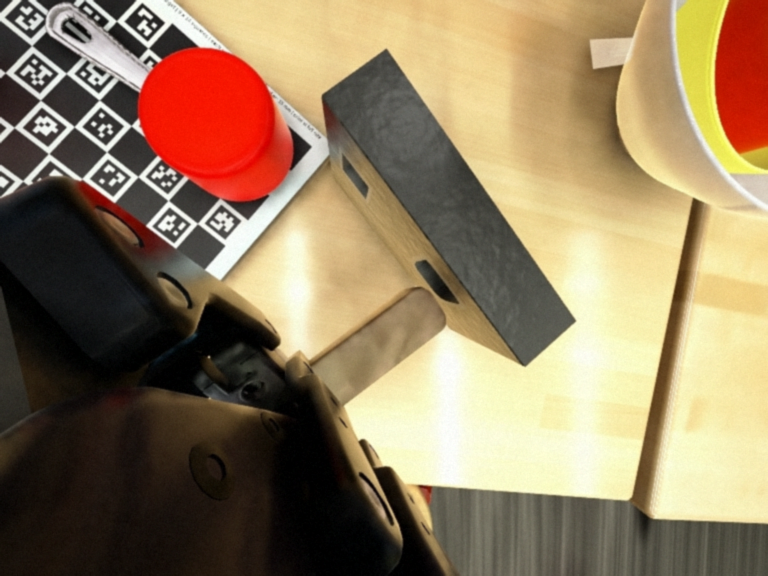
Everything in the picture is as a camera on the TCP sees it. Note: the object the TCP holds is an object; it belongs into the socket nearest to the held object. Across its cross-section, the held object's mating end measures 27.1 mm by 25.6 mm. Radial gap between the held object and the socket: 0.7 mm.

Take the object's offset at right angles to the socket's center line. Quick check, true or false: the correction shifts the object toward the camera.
True

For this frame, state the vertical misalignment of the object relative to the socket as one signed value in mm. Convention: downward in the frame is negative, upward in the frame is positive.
-5.6 mm

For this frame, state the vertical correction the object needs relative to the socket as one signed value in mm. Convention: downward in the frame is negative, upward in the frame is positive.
+5.6 mm

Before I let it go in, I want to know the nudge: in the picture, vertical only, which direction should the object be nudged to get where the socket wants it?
Up

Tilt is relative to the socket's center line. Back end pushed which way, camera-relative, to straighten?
Away from the camera.

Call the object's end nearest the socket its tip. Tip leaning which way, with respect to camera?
Away from the camera.

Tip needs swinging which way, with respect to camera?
Toward the camera.
